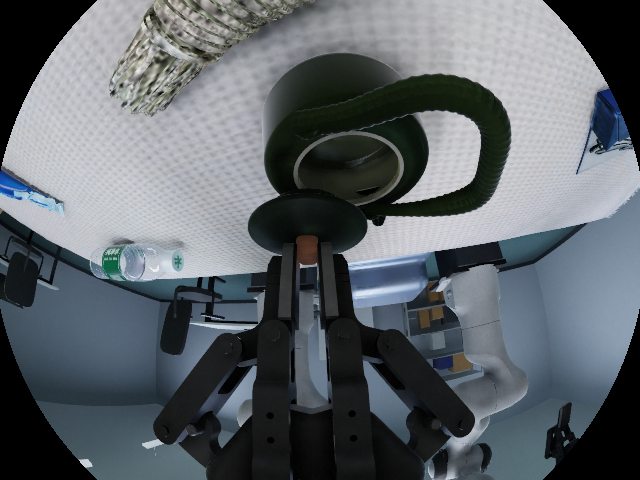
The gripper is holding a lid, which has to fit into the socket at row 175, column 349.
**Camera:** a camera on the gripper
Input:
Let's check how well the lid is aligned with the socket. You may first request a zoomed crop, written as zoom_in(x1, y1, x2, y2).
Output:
zoom_in(150, 120, 470, 440)
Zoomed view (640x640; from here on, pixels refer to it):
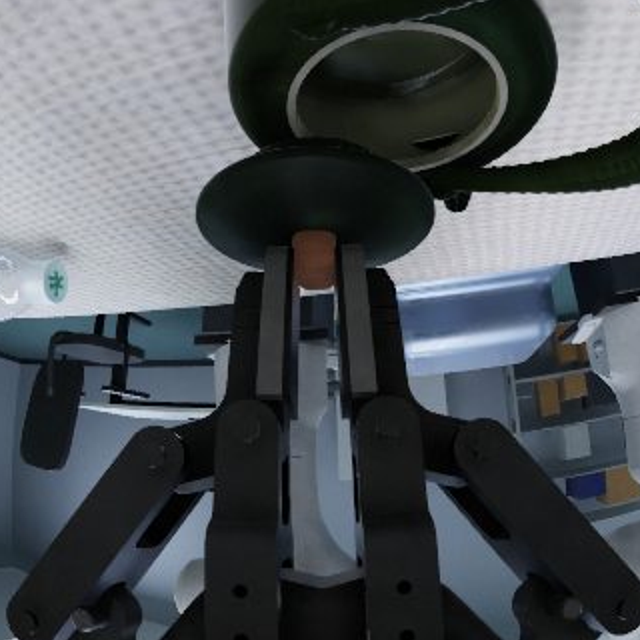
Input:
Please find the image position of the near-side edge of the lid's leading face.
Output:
[304, 136]
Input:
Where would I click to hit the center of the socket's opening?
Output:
[399, 111]
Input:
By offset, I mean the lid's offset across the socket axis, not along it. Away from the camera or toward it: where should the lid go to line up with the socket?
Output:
Toward it
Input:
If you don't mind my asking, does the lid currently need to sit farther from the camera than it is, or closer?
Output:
closer
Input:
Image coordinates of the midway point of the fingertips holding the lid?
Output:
[316, 290]
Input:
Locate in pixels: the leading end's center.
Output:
[315, 186]
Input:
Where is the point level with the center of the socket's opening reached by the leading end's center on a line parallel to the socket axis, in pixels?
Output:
[315, 153]
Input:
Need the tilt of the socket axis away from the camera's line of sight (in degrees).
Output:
48.4
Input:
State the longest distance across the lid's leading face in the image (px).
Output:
156
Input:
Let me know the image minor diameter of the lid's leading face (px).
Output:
89
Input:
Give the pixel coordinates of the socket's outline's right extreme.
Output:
[498, 109]
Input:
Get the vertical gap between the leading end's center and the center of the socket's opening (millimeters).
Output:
11
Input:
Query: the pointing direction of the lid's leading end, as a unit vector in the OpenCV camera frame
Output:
[-0.03, -0.89, 0.46]
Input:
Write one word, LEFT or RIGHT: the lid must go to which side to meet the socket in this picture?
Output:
RIGHT
